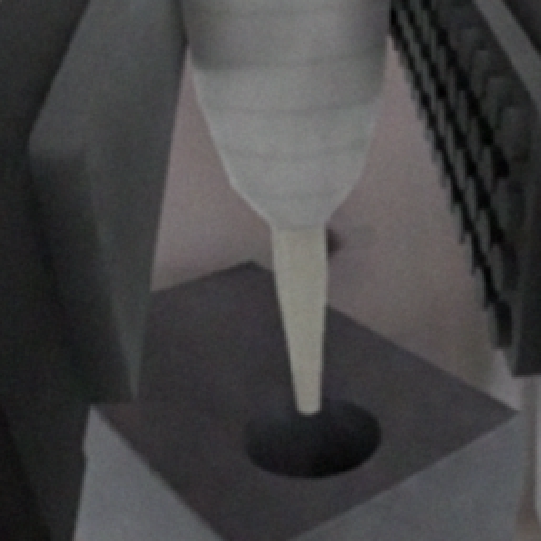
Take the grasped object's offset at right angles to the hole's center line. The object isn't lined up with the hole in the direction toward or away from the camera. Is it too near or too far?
Too near
